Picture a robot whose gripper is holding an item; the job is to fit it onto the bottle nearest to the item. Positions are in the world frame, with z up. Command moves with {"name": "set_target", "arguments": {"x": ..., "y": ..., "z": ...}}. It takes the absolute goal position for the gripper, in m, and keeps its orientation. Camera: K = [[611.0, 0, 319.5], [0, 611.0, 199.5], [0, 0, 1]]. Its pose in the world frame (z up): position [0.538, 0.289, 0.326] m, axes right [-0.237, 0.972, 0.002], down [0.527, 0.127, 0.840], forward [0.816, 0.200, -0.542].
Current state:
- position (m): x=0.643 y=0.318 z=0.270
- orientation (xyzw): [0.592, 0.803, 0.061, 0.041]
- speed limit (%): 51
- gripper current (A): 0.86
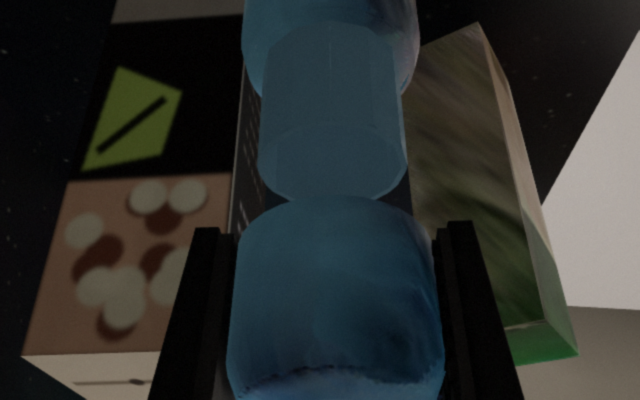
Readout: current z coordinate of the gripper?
0.270 m
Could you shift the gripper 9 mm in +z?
{"name": "set_target", "arguments": {"x": 0.643, "y": 0.318, "z": 0.279}}
